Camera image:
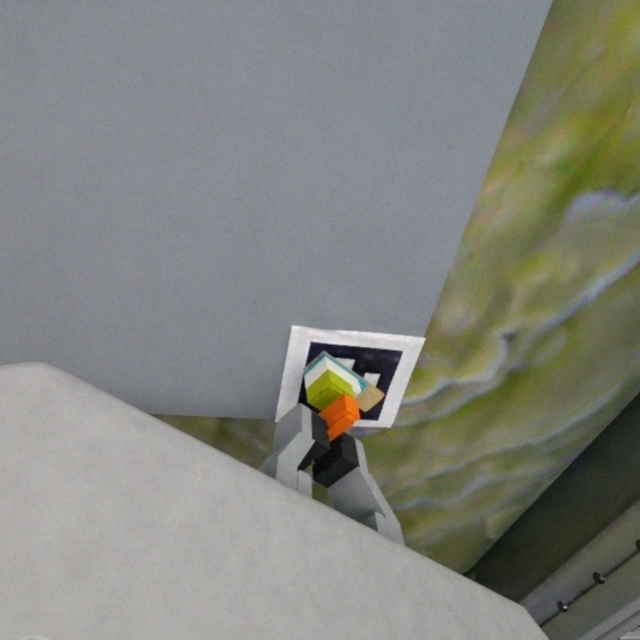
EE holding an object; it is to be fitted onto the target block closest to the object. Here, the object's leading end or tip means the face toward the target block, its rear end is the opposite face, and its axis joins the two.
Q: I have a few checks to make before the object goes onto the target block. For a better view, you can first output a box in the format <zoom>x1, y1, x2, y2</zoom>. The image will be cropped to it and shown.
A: <zoom>270, 340, 370, 440</zoom>
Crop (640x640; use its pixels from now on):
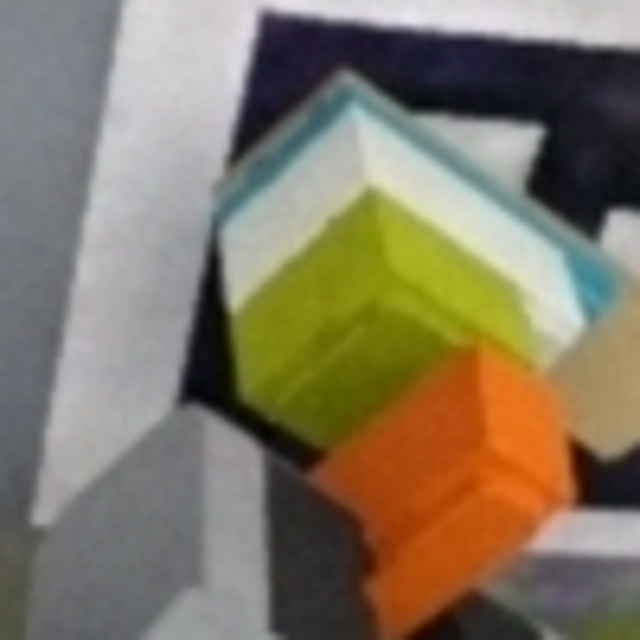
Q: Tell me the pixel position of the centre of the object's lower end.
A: [358, 492]
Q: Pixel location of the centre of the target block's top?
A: [396, 402]
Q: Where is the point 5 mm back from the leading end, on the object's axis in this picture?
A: [360, 548]
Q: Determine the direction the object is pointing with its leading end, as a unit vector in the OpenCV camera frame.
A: [-0.02, -0.51, 0.86]
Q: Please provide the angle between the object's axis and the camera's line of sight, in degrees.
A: 47
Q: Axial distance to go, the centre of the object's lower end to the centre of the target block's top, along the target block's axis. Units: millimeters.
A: 5.9 mm
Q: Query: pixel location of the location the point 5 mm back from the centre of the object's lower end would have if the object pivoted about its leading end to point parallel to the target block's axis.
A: [368, 546]
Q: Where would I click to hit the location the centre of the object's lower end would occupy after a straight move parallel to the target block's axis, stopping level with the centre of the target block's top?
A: [347, 432]
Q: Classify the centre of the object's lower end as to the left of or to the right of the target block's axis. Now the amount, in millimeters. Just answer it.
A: 3.9 mm left
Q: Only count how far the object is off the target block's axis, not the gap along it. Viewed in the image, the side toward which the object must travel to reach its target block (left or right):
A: Right
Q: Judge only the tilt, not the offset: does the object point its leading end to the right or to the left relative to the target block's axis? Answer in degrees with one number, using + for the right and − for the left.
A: 6
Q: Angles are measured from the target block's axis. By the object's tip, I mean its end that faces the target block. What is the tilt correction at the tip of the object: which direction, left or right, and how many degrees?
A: Left, 6°
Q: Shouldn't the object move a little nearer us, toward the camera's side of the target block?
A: Yes
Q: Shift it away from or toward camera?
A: Toward
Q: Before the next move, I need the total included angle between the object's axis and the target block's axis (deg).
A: 6
